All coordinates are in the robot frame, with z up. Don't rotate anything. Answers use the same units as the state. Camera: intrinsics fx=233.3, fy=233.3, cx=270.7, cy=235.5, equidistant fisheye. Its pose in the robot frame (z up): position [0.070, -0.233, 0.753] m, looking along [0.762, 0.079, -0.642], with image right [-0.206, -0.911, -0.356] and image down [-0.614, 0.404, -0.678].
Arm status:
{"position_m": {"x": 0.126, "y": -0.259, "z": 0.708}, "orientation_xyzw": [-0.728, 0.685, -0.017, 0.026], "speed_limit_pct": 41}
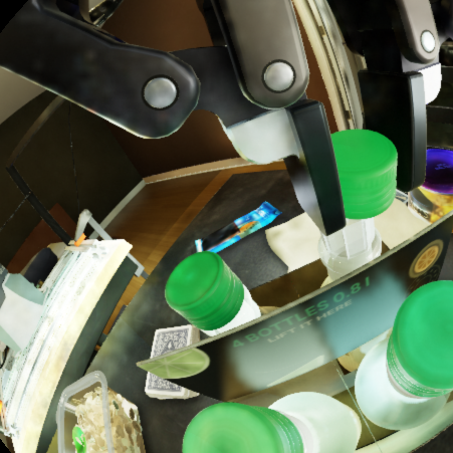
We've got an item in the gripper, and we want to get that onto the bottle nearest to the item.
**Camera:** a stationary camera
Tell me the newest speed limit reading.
41%
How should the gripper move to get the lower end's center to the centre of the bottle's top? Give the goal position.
{"x": 0.126, "y": -0.252, "z": 0.704}
